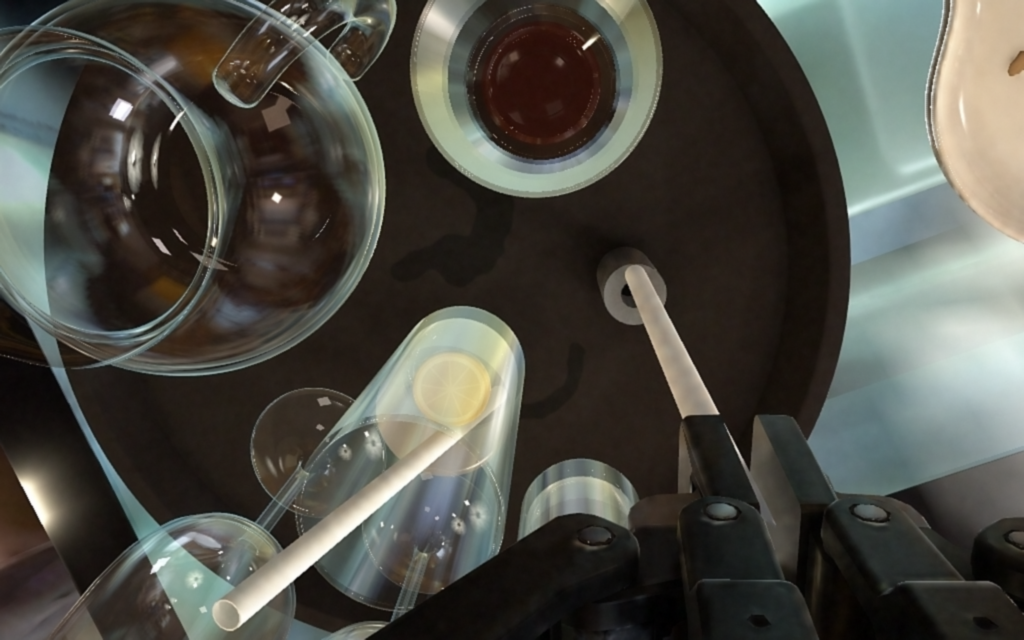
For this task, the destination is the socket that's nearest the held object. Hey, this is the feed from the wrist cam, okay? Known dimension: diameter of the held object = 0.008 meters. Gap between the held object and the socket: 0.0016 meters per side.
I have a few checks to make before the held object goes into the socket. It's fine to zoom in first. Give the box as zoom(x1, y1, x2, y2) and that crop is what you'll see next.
zoom(570, 220, 680, 330)
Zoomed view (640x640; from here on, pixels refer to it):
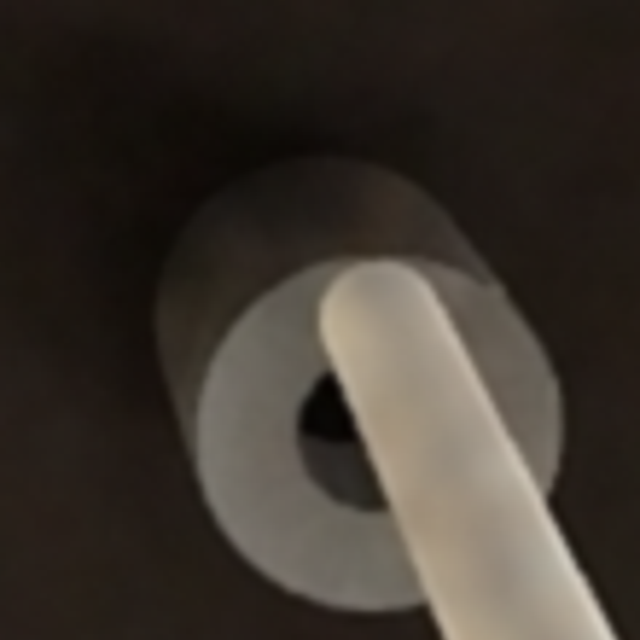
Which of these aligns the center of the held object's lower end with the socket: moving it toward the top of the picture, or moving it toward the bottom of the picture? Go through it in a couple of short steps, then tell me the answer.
Leading end at (378, 318), socket at (377, 432)
Gap along the axis ≈ 6.9 mm
Pushed straight in, it lands at (369, 301)
Its miss has a component of 131.4 px toward the top of the picture
Scale that way ≈ 14.42 px/mm
Offset = 131.4 / 14.42 = 9.1 mm
Final answer: down
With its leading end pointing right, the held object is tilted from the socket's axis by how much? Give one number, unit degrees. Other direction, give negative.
0
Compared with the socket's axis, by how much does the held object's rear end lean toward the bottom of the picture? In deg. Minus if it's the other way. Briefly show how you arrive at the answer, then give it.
Leading end at (378, 318)
50 mm back along its center line: (467, 509)
If it were straight, that would be at (462, 462)
The difference has a component of 48.0 px toward the bottom of the picture
At about 17.12 px/mm, that's 48.0 / 17.12 = 2.8 mm
Its rear end leans asin(2.8 / 50) = 3° that way, so its leading end points toward the top of the picture
Final answer: 3
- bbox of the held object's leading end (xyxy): [319, 261, 438, 374]
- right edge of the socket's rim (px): (459, 433)
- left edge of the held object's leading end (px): (318, 317)
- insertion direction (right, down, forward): [0.04, -0.22, 0.98]
